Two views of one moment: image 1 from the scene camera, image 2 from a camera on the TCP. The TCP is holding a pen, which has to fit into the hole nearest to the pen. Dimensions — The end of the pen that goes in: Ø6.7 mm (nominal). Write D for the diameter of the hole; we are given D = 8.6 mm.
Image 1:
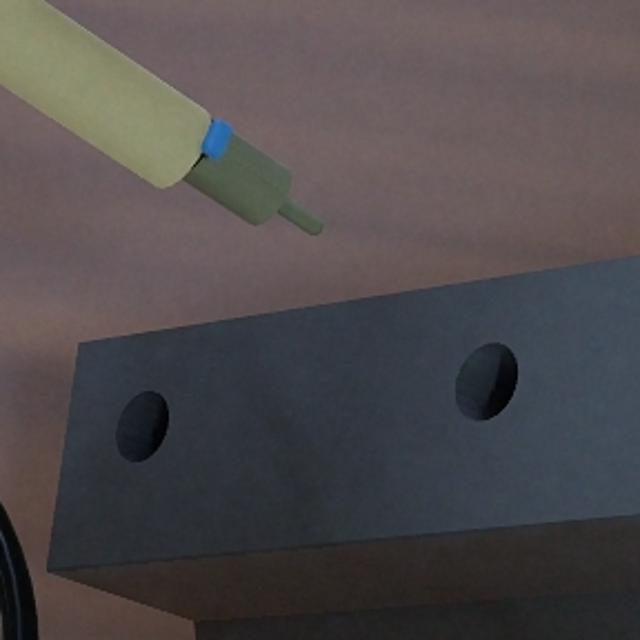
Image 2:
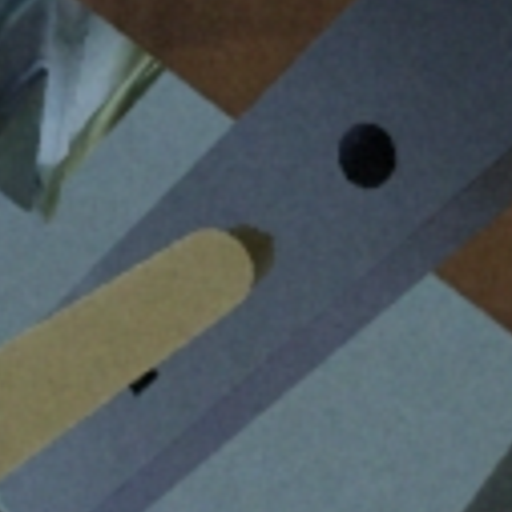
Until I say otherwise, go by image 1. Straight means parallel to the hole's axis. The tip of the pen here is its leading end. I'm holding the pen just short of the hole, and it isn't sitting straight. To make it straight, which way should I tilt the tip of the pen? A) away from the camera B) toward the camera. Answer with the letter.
A

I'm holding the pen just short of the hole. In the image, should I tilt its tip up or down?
Up

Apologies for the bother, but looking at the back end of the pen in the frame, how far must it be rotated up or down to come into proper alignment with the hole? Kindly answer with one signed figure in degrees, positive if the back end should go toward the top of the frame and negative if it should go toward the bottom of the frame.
-8°

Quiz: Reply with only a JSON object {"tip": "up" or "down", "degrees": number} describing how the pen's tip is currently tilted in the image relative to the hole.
{"tip": "down", "degrees": 8}

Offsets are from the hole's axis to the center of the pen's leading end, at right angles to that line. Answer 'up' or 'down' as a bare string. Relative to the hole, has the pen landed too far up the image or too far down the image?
up

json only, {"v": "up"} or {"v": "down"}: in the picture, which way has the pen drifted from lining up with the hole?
{"v": "up"}

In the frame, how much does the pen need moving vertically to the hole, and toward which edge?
7 mm, toward the bottom edge
